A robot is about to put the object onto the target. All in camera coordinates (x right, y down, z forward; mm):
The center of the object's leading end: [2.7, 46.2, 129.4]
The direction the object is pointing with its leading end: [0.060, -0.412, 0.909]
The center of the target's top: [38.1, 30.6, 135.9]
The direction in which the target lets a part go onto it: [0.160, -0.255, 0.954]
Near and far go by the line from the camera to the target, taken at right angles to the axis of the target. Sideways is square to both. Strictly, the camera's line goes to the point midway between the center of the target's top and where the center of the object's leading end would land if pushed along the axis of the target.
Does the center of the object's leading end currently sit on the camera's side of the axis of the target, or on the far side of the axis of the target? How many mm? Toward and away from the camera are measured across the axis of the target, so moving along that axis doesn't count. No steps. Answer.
13 mm to the far side

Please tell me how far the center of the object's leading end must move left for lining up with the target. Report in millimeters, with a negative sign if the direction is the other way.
-34

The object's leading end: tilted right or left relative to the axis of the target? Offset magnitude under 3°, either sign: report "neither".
left

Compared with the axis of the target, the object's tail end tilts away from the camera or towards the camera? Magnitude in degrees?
10° away
